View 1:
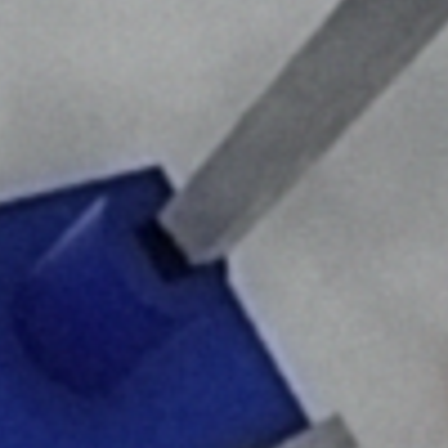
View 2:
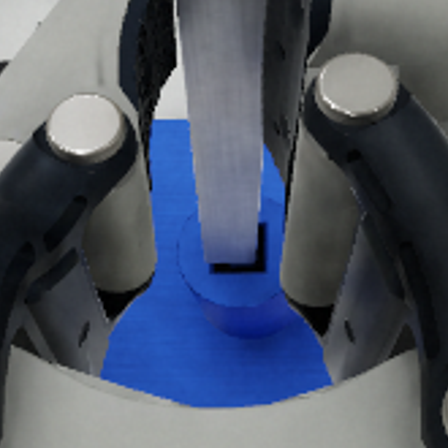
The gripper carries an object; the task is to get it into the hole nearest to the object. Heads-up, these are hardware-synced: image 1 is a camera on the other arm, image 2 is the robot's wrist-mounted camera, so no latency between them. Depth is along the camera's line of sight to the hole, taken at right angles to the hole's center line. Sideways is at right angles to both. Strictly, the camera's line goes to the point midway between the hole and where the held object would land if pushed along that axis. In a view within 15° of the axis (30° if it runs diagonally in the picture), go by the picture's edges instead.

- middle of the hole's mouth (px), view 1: (168, 247)
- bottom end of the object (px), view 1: (193, 235)
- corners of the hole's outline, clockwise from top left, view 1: (130, 224), (172, 212), (205, 268), (164, 283)
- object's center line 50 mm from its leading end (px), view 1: (343, 69)
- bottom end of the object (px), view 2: (229, 239)
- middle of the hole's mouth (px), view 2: (239, 248)
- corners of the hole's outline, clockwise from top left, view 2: (213, 224), (265, 223), (265, 272), (211, 273)
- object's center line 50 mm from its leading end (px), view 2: (228, 173)
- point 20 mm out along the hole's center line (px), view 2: (231, 224)
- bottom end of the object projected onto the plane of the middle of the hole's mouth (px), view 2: (232, 248)
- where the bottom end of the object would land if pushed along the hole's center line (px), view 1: (172, 253)

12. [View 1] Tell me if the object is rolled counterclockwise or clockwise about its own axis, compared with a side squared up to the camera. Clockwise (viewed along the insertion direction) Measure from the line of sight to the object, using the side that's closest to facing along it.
clockwise

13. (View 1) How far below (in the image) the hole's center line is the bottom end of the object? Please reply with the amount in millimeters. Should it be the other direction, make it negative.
1.7

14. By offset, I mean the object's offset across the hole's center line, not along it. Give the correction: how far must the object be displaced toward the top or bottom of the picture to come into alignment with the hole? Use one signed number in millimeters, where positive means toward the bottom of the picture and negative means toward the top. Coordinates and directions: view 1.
-1.7 mm

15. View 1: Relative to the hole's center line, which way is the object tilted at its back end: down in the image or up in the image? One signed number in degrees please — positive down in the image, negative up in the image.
-6
